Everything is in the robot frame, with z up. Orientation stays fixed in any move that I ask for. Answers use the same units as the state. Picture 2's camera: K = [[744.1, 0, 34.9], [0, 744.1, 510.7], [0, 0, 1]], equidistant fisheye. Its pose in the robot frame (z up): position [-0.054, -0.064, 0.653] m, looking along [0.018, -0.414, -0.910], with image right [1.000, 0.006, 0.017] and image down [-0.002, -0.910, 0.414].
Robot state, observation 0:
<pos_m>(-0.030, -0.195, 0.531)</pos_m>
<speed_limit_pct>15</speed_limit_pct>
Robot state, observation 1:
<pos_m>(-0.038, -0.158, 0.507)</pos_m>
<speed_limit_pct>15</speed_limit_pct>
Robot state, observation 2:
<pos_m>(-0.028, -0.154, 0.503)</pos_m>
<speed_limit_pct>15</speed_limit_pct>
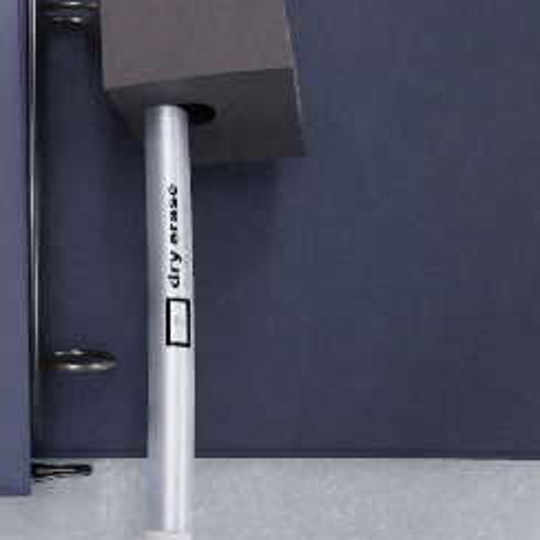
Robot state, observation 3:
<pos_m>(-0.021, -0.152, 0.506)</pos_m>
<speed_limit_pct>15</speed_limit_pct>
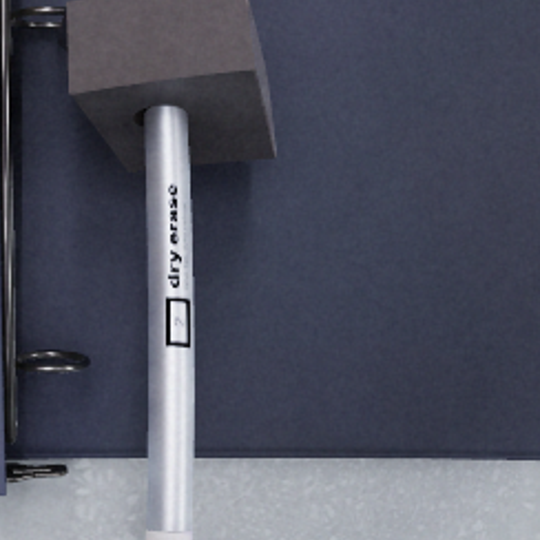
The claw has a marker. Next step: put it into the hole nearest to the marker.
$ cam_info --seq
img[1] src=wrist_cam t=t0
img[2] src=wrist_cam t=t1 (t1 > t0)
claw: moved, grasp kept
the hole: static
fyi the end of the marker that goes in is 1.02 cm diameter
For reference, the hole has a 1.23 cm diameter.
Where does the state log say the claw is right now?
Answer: (-0.021, -0.152, 0.506)

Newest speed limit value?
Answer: 15%

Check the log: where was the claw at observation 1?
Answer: (-0.038, -0.158, 0.507)
